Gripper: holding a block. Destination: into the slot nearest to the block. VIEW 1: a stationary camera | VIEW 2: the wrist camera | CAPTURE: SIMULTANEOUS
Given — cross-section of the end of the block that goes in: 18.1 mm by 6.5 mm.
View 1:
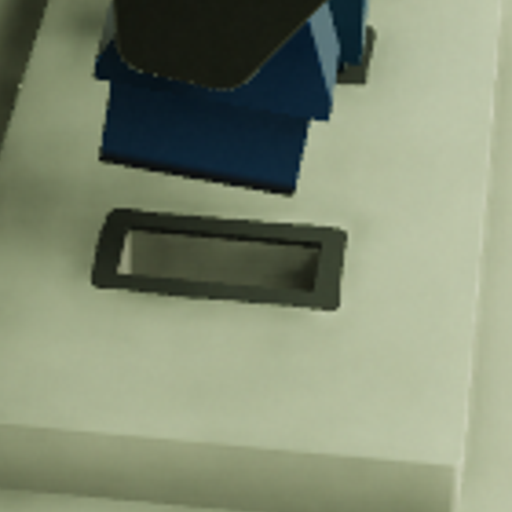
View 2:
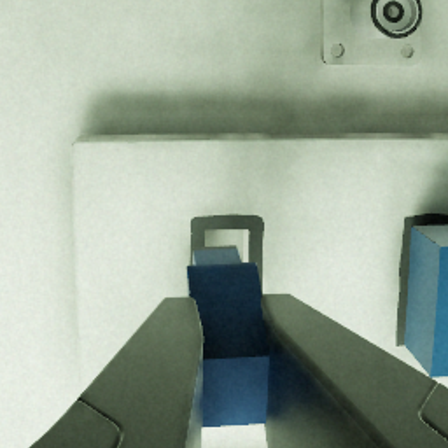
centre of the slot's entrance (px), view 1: x=219, y=257
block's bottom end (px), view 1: x=200, y=158
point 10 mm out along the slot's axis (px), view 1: x=221, y=177
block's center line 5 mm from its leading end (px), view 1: x=208, y=115
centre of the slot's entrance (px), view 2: x=226, y=286
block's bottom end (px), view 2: x=215, y=303
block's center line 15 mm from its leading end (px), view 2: x=225, y=350
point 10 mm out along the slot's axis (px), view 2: x=232, y=303
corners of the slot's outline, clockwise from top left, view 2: x=204, y=229, x=249, y=228, x=247, y=340, x=203, y=341
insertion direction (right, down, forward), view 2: [0.02, -0.19, 0.98]
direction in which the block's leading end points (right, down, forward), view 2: [0.00, -0.33, 0.95]
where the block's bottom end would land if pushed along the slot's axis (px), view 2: x=208, y=277
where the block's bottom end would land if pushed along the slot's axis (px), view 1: x=199, y=276

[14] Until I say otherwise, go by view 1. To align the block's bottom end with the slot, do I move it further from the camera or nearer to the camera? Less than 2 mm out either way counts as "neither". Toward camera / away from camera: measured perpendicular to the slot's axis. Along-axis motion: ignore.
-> further

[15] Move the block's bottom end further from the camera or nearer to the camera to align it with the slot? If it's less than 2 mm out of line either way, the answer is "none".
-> further

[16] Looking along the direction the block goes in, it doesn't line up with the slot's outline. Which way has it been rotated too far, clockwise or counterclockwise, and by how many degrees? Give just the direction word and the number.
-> counterclockwise 2

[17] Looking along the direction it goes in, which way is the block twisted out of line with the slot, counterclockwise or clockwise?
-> It's twisted 2° counterclockwise out of line.

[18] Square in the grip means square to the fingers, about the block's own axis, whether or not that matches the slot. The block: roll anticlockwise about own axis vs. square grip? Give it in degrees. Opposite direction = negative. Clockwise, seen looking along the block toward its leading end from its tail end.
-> 1

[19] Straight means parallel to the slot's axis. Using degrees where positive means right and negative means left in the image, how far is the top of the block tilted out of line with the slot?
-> 8°
